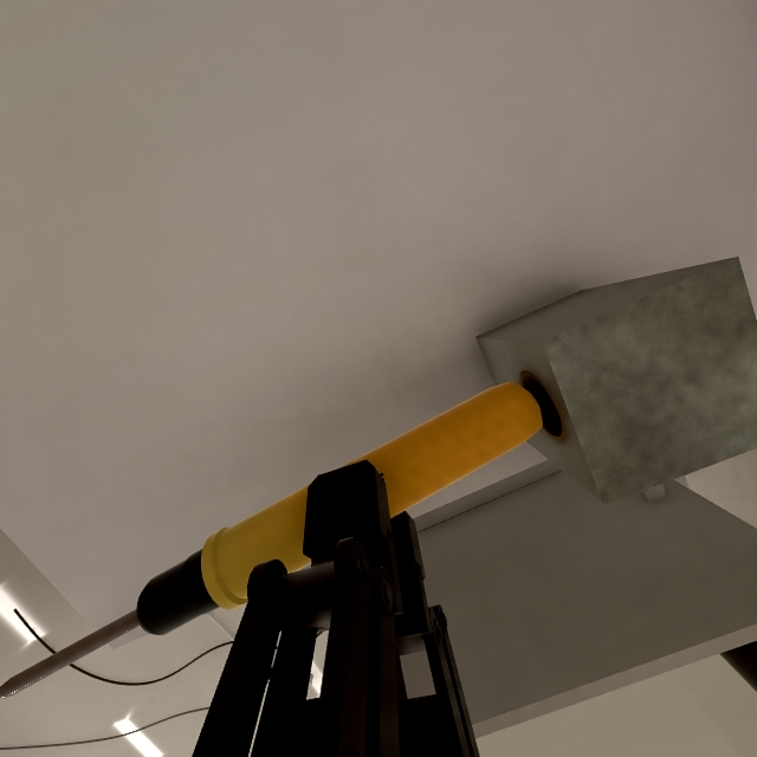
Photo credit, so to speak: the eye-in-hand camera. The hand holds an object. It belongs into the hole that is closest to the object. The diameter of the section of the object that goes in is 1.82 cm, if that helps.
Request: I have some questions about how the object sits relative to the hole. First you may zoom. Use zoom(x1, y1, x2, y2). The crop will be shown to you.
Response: zoom(390, 280, 670, 560)
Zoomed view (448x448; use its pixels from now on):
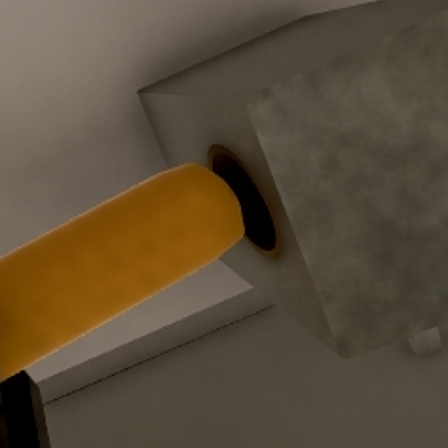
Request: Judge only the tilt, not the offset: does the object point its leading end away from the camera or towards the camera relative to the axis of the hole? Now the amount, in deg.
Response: away, 6.4 deg
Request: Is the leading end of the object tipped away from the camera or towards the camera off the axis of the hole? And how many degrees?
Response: away, 6.4 deg
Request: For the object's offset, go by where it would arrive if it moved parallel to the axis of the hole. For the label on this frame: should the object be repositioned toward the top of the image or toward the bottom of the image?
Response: Bottom
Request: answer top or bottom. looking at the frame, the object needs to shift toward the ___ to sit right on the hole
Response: bottom
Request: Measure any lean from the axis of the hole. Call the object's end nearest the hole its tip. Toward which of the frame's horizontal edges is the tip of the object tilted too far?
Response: Toward the top edge
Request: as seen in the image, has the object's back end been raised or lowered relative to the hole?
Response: it's been lowered.
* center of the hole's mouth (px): (241, 201)
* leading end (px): (221, 195)
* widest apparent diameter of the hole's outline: 112 px
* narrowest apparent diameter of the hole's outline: 36 px
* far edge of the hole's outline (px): (226, 206)
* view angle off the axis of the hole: 72.1 deg
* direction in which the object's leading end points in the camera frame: [0.88, -0.47, 0.04]
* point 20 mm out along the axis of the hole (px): (140, 242)
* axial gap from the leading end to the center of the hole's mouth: 3 mm
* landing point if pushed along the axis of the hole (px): (238, 188)
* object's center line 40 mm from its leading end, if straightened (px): (21, 279)
